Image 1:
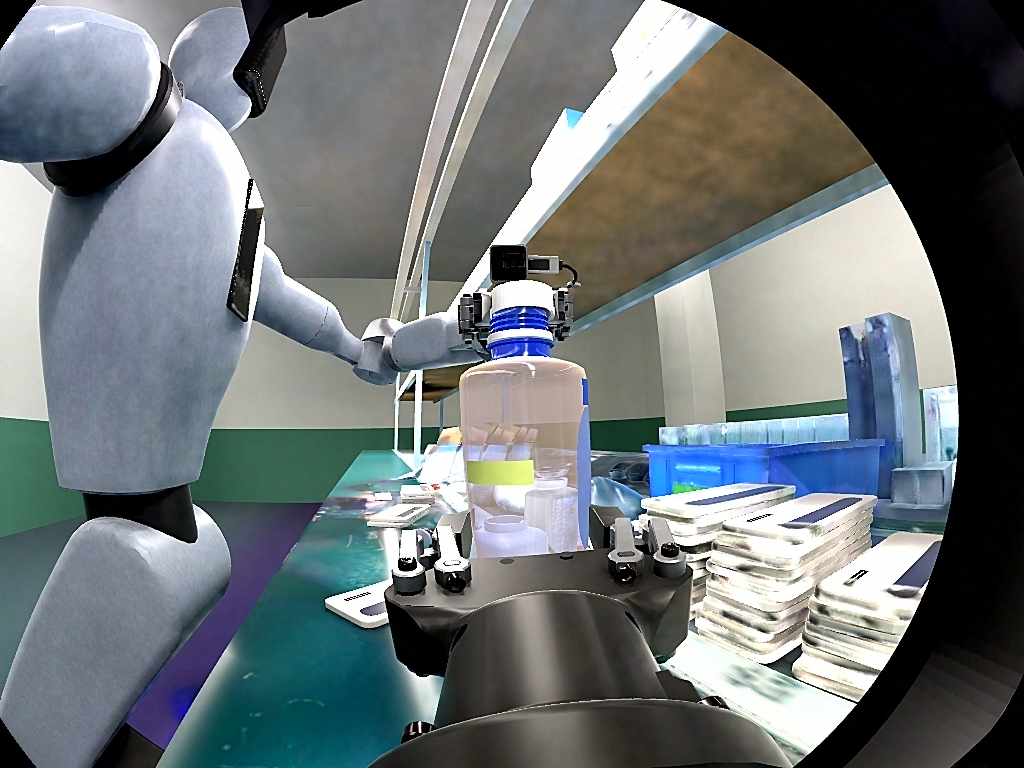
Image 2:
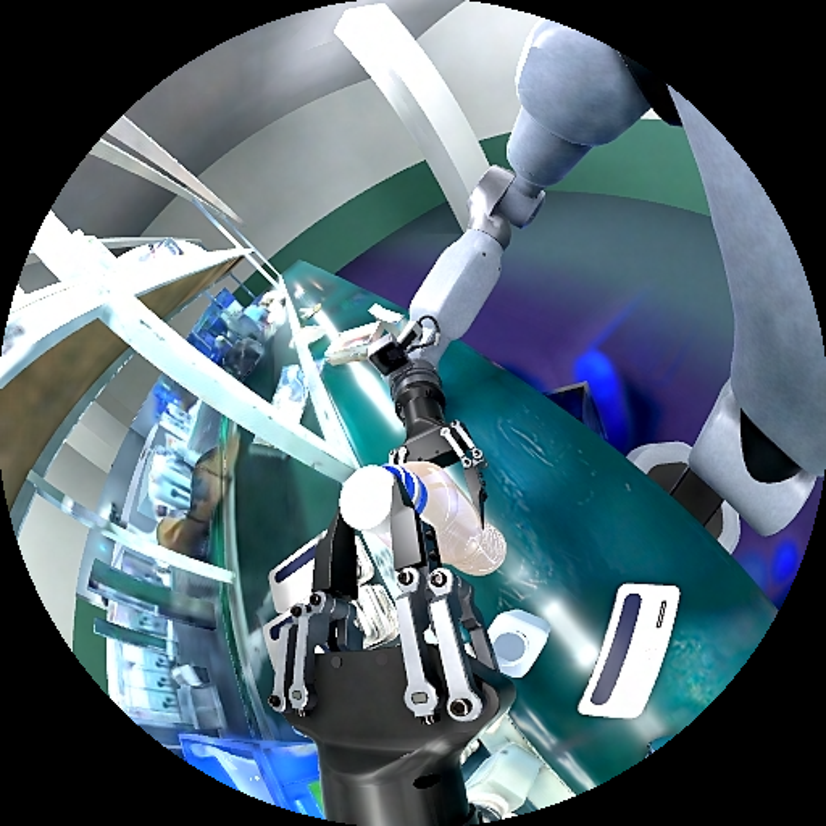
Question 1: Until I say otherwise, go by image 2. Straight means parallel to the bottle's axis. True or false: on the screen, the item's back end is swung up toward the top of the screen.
False
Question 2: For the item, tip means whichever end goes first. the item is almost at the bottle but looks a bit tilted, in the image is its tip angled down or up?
its tip is angled up.
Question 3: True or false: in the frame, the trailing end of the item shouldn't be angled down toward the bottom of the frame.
True
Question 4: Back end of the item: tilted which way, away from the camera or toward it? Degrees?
Toward the camera, 3°
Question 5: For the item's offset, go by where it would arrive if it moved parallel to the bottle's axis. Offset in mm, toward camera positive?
7 mm
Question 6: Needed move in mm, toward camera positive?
-7 mm
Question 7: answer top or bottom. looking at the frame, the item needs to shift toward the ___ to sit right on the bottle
top
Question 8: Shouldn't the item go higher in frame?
Yes
